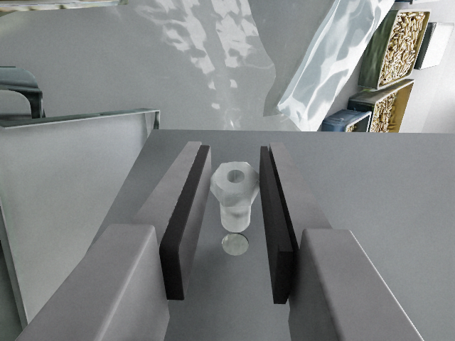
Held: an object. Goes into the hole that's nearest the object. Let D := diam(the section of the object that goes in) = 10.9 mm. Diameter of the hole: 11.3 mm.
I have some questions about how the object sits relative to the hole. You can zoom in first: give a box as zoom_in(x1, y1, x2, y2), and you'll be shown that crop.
zoom_in(170, 130, 330, 290)
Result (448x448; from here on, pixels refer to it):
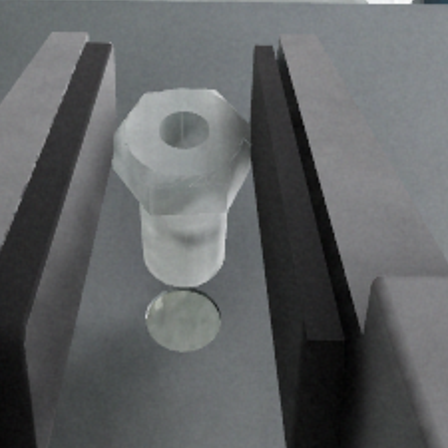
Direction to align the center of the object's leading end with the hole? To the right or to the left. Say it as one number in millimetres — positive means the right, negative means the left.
0.0
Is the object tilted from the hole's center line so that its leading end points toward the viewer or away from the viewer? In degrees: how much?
5.6° away
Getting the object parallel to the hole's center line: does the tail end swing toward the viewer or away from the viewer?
Away
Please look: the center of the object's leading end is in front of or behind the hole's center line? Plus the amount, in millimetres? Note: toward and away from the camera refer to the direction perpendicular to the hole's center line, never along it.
0.2 mm in front
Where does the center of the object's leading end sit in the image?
x=183, y=254
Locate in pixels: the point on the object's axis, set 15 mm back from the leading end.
x=183, y=185
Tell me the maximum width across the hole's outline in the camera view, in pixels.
75
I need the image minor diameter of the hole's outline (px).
65
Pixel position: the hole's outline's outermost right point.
x=221, y=318
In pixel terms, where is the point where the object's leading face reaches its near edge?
x=183, y=290
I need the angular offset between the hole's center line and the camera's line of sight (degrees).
34.0
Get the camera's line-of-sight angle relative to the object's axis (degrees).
33.3
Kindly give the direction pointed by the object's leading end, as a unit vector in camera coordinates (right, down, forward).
[0.02, 0.70, 0.71]
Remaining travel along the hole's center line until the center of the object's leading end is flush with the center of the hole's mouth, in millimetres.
15.3 mm
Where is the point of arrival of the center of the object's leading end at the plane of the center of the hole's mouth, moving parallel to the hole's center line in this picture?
x=183, y=319
